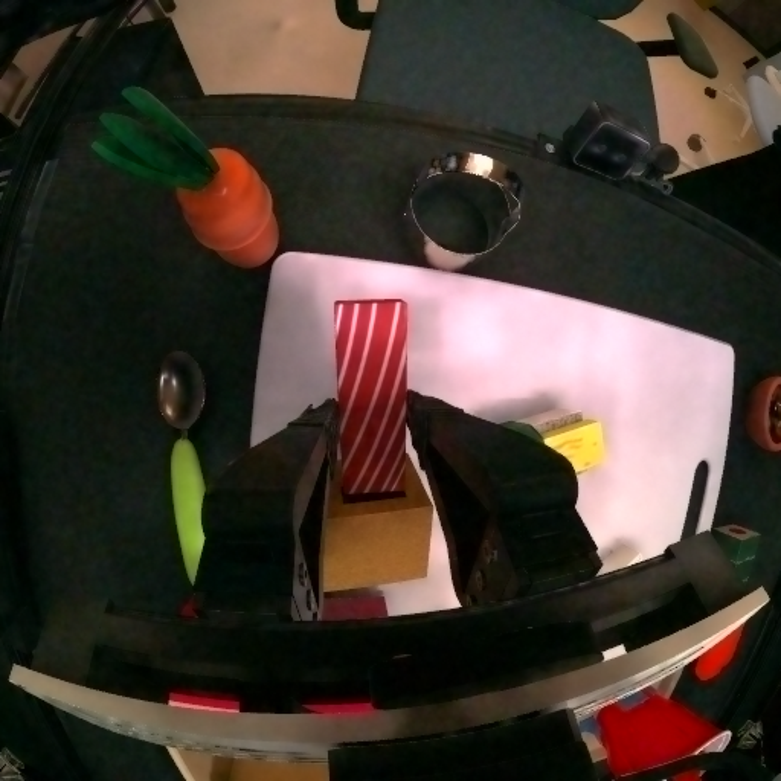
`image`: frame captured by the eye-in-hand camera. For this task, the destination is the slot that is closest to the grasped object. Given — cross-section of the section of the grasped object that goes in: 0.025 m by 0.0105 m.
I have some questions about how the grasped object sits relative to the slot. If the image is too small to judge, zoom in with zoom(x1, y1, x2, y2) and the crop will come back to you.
zoom(190, 230, 490, 530)
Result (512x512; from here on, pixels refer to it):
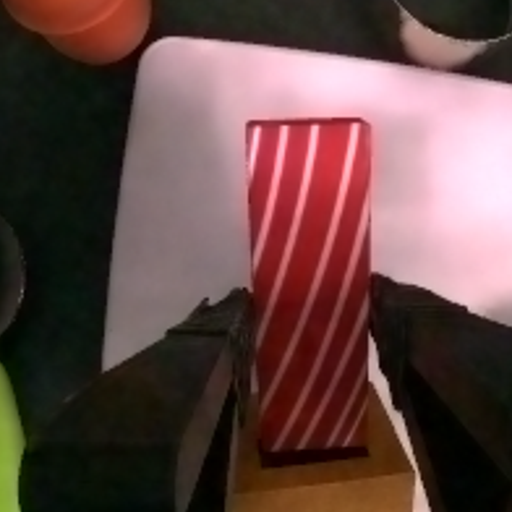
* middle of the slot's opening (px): [312, 448]
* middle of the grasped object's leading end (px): [312, 438]
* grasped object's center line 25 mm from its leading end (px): [311, 347]
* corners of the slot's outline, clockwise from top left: [256, 439], [359, 427], [370, 456], [261, 469]
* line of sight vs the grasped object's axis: 55°
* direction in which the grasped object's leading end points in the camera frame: [0.00, 0.94, 0.35]
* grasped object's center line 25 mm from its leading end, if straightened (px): [310, 349]
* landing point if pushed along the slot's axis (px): [313, 447]
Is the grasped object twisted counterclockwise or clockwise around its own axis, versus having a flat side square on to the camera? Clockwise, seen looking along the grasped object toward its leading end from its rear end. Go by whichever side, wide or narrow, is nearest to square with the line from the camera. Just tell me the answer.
counterclockwise
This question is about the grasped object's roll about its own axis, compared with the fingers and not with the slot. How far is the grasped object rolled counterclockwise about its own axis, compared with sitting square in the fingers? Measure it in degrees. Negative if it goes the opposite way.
3
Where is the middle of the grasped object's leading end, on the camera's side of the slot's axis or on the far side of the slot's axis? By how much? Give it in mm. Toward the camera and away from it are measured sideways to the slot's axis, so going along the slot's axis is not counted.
0.4 mm to the far side
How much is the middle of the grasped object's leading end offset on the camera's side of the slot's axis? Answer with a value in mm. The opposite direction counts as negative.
-0.4
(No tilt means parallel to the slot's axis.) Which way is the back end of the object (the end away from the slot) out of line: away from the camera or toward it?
Away from the camera
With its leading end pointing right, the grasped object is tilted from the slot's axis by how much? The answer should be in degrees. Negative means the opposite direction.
0
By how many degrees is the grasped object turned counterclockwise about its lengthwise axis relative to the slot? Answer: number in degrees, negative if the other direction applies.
-3
